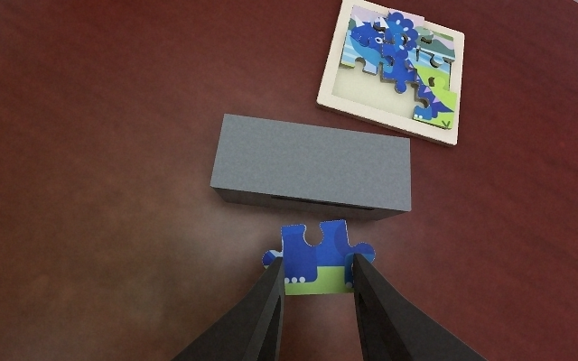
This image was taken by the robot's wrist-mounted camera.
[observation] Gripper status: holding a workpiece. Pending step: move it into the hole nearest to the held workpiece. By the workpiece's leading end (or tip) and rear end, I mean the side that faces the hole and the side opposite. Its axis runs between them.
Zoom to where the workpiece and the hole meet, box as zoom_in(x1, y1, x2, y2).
zoom_in(170, 80, 450, 360)
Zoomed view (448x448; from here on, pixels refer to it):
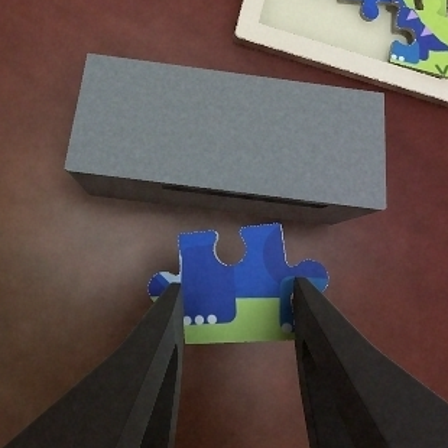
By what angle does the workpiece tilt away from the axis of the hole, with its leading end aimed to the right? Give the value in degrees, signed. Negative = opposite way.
-10
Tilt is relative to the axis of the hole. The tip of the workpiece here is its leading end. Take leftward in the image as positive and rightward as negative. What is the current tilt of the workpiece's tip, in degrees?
10°
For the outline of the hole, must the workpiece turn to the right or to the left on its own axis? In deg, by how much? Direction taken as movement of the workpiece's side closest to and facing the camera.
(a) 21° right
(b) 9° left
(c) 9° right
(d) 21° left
a
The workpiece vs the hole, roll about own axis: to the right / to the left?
left
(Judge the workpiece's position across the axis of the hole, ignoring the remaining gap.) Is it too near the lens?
Yes
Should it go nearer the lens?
No
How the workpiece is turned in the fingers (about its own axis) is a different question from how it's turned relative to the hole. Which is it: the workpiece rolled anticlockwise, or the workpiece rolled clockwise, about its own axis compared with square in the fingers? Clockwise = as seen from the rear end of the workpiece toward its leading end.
anticlockwise
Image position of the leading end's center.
(228, 229)
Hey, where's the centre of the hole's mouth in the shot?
(244, 197)
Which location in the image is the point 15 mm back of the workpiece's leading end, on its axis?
(234, 284)
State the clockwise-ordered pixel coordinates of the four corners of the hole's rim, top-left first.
(162, 184), (329, 205), (321, 208), (162, 188)
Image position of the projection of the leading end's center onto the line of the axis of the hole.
(241, 235)
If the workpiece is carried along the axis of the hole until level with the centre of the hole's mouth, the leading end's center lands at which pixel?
(232, 186)
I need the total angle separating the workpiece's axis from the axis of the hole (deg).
10
